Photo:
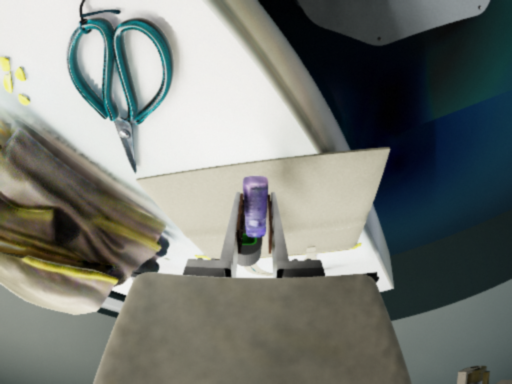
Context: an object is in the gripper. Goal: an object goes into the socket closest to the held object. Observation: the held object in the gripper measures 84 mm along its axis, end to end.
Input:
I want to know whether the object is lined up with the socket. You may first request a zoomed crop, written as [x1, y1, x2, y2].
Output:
[210, 160, 310, 260]
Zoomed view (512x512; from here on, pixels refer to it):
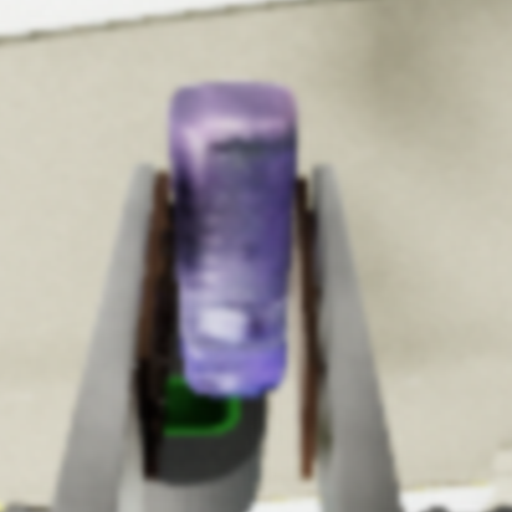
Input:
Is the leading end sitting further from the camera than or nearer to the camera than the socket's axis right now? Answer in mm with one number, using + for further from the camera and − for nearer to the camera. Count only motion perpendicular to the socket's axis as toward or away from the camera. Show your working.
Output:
Leading end at (235, 377), socket at (181, 405)
Gap along the axis ≈ 26.1 mm
Pushed straight in, it lands at (232, 427)
Its miss has a component of 21.2 px nearer to the camera
Scale that way ≈ 3.95 px/mm
Offset = 21.2 / 3.95 = 5.4 mm
Answer: -5.4
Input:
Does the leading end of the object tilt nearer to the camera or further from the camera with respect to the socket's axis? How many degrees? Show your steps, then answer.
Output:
Leading end at (235, 377)
50 mm back along its center line: (234, 233)
If it were straight, that would be at (243, 250)
The difference has a component of 18.1 px further from the camera
At about 4.8 px/mm, that's 18.1 / 4.8 = 3.8 mm
Its rear end leans asin(3.8 / 50) = 4° that way, so its leading end points nearer to the camera
Answer: Nearer, 4°
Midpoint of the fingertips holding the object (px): (234, 229)
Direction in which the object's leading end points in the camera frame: [0.01, 0.65, 0.76]
